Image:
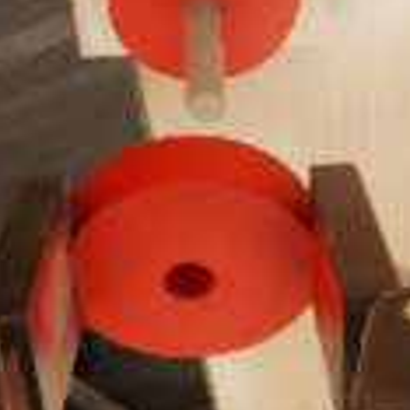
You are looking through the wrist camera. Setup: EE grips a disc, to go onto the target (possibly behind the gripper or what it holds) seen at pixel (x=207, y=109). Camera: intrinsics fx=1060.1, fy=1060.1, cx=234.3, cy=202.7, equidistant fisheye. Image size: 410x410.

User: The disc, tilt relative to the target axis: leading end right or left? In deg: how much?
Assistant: 0°
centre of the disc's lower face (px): (191, 228)
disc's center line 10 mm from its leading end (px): (192, 278)
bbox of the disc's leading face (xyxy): [66, 132, 314, 308]
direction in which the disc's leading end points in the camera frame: [-0.05, -0.69, 0.72]
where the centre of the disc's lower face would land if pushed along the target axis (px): (185, 103)
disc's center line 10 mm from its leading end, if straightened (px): (193, 278)
